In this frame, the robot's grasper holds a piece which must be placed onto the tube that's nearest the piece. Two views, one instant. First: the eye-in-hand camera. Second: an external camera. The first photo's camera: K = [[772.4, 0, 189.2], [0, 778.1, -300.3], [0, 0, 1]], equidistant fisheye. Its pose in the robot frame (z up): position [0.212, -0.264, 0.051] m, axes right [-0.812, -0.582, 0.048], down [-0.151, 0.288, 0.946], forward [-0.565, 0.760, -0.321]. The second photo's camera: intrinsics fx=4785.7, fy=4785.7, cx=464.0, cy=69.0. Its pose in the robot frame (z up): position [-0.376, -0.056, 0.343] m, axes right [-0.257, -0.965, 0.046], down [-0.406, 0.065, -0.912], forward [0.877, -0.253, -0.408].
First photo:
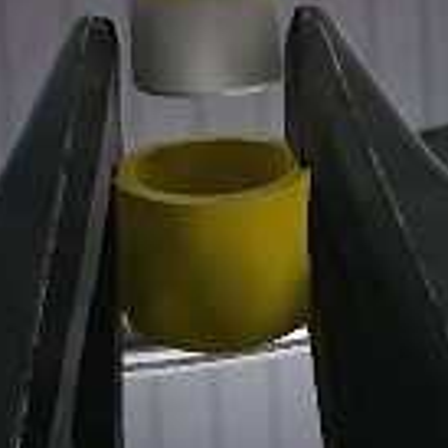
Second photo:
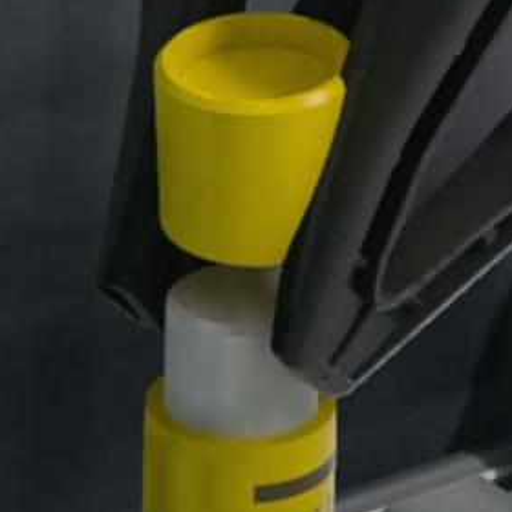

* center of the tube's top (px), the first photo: [207, 86]
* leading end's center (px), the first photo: [211, 165]
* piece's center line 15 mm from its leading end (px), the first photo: [218, 263]
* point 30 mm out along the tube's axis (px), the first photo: [217, 289]
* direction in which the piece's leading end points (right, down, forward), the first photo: [-0.06, -0.97, 0.23]
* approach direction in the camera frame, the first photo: [-0.05, -0.95, 0.32]
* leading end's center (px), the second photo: [262, 213]
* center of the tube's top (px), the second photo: [244, 293]
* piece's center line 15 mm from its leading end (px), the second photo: [259, 109]
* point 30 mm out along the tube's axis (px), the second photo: [250, 77]
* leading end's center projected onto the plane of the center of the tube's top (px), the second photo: [259, 286]
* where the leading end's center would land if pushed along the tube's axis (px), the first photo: [207, 90]
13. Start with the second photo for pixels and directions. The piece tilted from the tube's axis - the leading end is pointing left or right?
right
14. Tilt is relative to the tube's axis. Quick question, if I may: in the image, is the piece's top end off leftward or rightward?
It is off 3.0° leftward.
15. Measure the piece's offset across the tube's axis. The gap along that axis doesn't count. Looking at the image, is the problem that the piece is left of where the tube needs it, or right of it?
It's right of it.
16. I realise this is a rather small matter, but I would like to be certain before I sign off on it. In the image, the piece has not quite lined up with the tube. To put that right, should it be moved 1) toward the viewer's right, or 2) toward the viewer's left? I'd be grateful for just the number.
2
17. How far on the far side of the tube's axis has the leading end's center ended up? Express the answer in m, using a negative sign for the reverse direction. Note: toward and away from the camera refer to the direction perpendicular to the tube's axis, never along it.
0.0023
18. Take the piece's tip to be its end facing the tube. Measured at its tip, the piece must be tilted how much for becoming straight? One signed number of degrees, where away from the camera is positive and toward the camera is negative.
-4.6°
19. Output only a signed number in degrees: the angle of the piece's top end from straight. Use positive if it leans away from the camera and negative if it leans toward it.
-4.6
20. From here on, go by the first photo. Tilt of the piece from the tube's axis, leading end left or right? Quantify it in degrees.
0.7 degrees left
